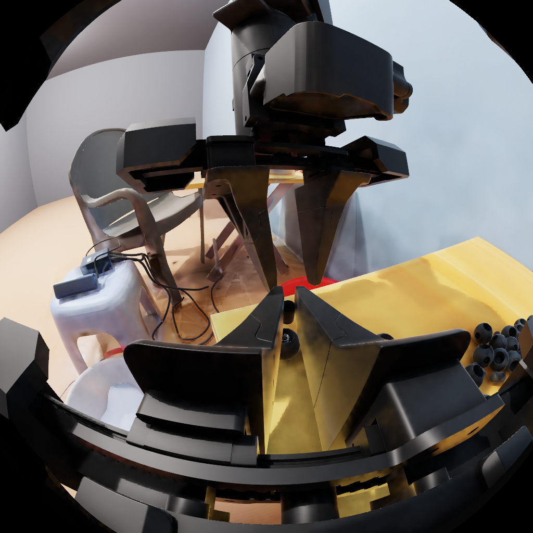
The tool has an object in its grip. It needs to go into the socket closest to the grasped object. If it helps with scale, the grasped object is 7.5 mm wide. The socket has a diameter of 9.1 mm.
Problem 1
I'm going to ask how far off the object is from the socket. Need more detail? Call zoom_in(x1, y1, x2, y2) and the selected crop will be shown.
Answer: zoom_in(230, 250, 330, 350)
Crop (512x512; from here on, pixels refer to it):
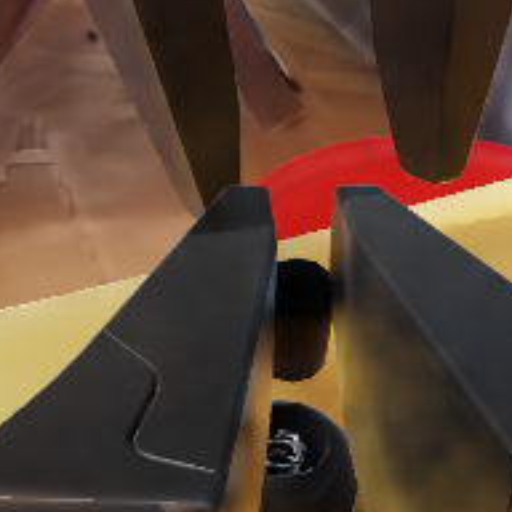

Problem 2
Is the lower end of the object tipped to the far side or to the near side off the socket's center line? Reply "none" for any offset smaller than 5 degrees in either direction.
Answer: far side

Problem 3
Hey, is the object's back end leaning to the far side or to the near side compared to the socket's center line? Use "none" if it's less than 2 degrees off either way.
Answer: near side

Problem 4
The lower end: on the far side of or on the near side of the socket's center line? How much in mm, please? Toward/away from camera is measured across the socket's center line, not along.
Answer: far side, 9.2 mm

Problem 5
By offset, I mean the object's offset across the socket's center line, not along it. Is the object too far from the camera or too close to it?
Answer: Too far from the camera, by 9.2 mm.
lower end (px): x=290, y=353
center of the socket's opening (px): x=283, y=438
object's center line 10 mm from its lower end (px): x=296, y=301
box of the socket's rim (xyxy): [239, 406, 327, 473]
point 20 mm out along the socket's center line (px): x=303, y=295
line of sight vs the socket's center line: 41 degrees
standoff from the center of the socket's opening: 3.3 mm
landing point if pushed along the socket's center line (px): x=288, y=375
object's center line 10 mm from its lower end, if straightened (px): x=299, y=283
